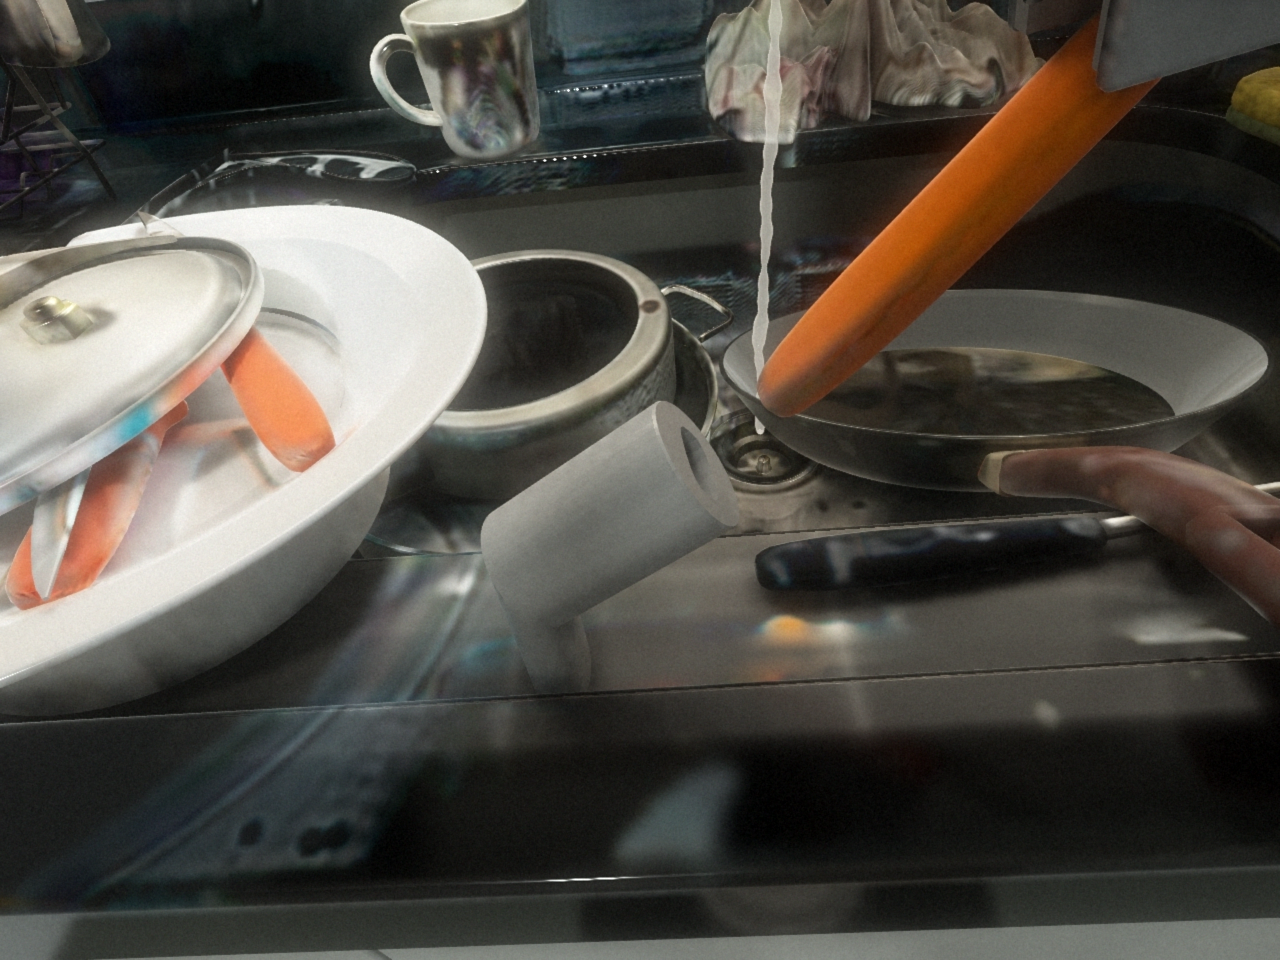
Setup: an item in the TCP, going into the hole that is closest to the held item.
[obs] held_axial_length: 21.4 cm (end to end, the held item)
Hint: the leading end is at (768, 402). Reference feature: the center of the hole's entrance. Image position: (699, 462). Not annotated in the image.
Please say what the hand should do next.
Tilt the item's back end 12° toward the bottom of the picture and 10° away from the viewer, pivoting on its leading end. Shift the item 3 mm toward the bottom of the picture and 4 mm toward the viewer. Then slide it straight in.
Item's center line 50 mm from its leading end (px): (977, 193)
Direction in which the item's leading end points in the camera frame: [-0.59, 0.62, 0.51]
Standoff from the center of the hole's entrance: 17 mm
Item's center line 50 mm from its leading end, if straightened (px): (1015, 248)
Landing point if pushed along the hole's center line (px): (696, 447)
